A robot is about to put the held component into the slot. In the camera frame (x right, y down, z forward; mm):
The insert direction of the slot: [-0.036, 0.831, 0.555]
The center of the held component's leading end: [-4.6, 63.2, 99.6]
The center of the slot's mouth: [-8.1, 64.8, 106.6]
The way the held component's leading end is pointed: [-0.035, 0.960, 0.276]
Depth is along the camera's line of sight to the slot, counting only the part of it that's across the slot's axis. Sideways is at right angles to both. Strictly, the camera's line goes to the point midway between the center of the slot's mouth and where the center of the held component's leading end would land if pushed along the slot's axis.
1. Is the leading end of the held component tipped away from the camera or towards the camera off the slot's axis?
Towards

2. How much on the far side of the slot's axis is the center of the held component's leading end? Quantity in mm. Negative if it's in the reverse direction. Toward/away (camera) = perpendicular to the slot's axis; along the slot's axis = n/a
-5.1

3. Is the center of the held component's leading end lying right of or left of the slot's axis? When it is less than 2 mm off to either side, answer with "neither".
Right

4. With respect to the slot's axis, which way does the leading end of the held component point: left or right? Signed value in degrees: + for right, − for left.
-1
